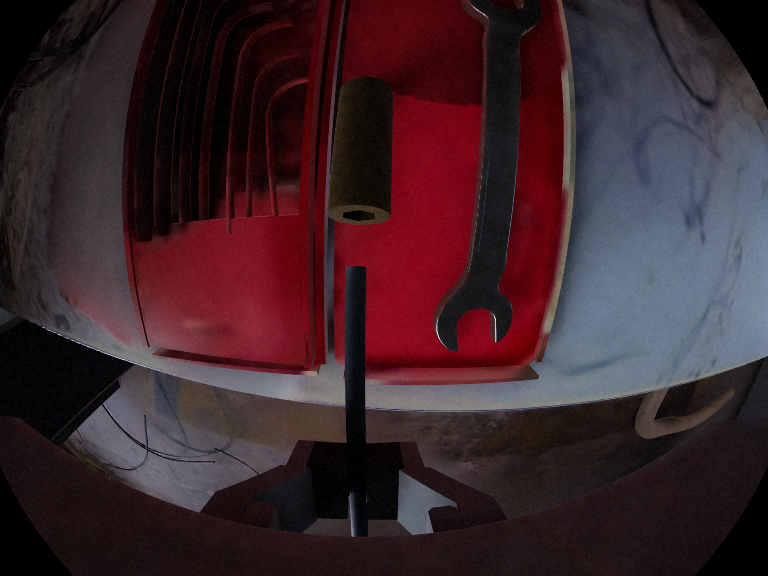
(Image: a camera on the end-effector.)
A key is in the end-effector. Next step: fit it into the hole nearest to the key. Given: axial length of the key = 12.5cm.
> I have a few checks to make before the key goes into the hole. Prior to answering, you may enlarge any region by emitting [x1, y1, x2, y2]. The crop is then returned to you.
[270, 190, 460, 380]
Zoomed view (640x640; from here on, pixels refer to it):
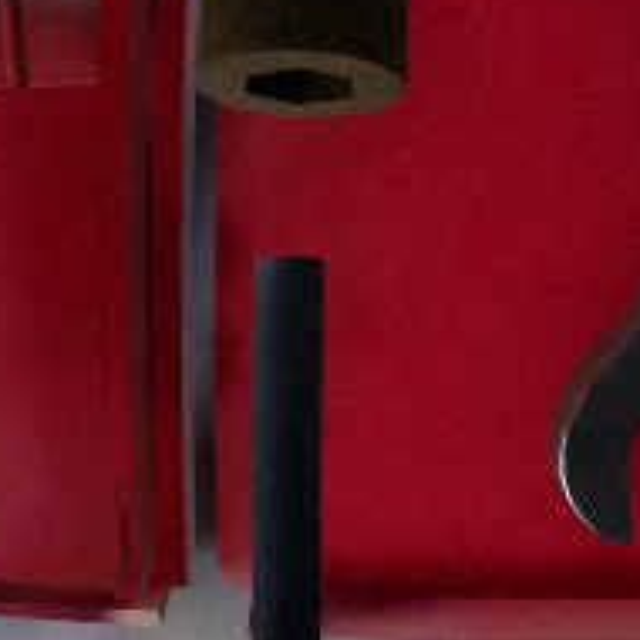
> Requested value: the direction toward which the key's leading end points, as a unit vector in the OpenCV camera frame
[0.00, -1.00, 0.06]
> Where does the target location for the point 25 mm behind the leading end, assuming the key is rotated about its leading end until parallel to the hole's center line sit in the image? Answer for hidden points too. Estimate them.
(281, 575)
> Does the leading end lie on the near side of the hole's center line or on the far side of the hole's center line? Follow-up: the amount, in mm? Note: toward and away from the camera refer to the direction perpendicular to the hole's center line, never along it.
far side, 1.8 mm
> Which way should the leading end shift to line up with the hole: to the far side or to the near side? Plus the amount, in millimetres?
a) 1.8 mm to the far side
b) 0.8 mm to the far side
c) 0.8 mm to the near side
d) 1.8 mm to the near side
d
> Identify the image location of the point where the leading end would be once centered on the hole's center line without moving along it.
(292, 257)
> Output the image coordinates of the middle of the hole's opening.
(300, 87)
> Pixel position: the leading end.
(290, 260)
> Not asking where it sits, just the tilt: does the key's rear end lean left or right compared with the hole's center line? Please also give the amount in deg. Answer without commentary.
right, 1°
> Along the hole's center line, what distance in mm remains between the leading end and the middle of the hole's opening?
13.9 mm
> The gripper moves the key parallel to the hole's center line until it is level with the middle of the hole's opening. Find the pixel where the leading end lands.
(297, 93)
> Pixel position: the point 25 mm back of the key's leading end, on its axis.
(289, 574)
